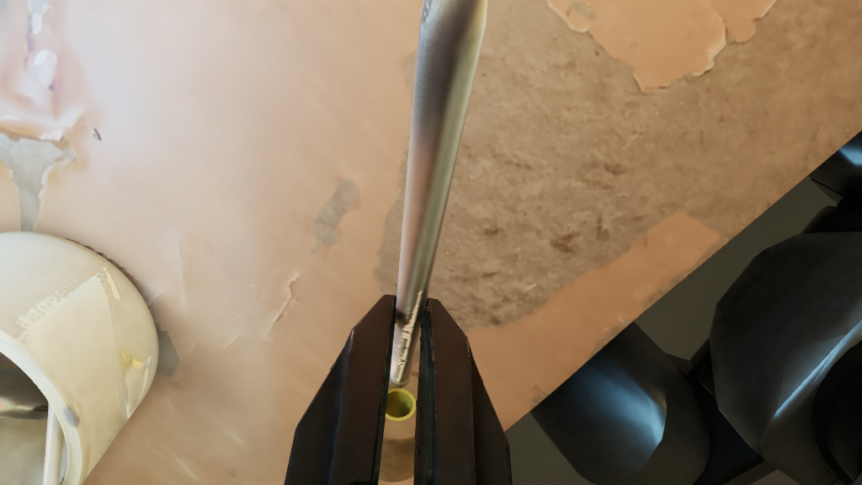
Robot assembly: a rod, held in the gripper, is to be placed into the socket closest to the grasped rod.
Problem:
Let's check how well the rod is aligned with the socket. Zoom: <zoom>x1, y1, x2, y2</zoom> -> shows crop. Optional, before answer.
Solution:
<zoom>300, 280, 450, 430</zoom>
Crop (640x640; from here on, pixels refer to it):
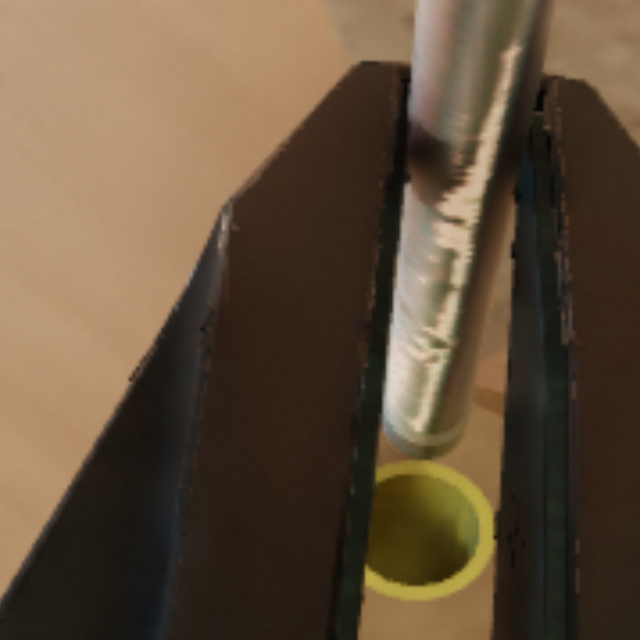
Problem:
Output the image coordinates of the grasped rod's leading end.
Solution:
(425, 415)
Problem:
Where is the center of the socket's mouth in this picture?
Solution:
(415, 528)
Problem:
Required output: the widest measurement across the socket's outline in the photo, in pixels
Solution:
131 px
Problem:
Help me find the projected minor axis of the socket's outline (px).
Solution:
113 px
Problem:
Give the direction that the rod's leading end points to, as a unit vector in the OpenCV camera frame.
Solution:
[-0.08, 0.43, 0.90]
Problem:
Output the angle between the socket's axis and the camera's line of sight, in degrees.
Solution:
34 degrees
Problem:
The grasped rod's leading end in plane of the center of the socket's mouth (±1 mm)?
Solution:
No
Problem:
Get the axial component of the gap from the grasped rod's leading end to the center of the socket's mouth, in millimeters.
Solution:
14 mm
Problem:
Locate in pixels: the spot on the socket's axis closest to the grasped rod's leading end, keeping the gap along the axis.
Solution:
(425, 431)
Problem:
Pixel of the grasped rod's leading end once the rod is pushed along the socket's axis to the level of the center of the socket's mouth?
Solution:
(414, 513)
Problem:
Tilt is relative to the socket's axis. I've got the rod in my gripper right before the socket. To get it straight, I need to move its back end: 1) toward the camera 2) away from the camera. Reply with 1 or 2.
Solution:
2
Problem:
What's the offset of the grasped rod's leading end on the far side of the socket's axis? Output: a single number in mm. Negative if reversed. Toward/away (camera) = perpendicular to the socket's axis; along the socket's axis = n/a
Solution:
2
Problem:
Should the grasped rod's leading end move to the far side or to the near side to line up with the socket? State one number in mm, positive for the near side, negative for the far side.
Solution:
2
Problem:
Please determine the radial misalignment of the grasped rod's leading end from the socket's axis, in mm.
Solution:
2 mm
